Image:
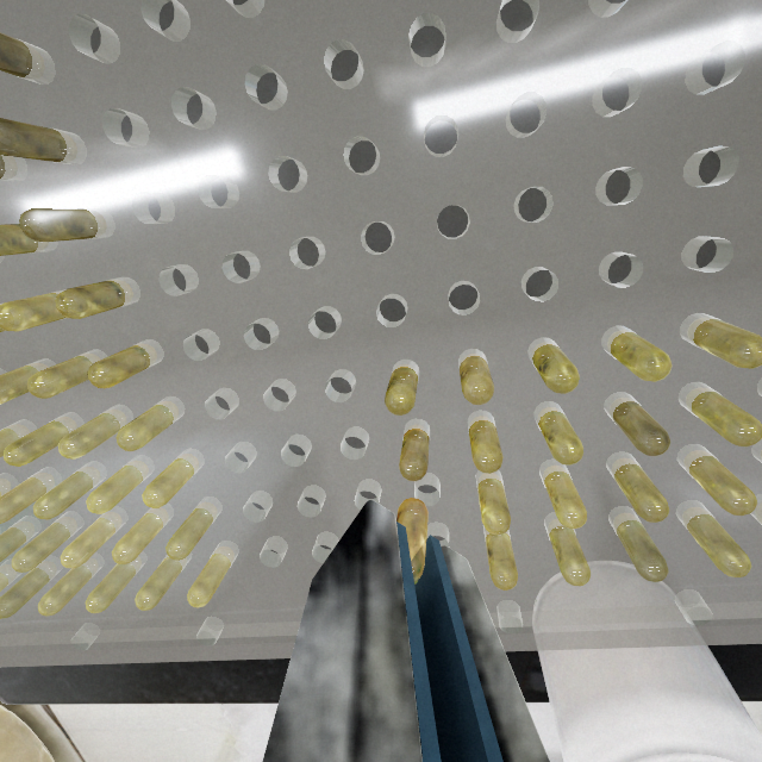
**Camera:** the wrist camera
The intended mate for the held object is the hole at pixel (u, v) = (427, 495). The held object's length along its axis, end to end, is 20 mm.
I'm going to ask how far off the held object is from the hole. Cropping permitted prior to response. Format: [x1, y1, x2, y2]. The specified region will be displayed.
[320, 340, 550, 570]
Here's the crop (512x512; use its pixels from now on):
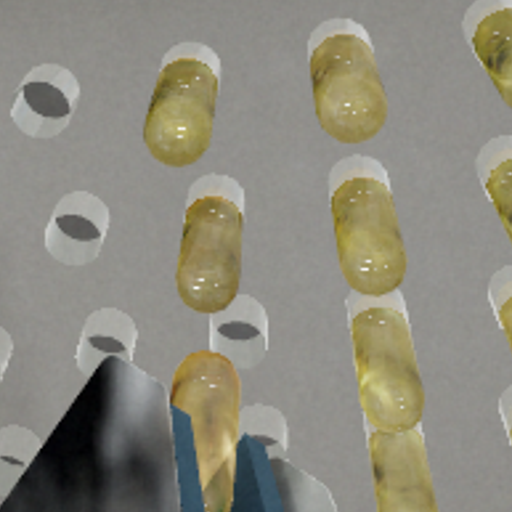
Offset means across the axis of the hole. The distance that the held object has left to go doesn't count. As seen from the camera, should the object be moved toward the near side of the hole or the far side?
far
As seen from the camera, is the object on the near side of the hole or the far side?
near
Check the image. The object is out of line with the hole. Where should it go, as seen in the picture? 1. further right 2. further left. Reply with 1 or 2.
1
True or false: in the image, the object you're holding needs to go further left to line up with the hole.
False
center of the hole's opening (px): (237, 345)
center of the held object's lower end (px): (208, 362)
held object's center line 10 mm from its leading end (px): (200, 443)
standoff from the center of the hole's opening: 17 mm
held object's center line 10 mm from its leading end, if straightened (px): (201, 437)
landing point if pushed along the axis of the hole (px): (217, 264)
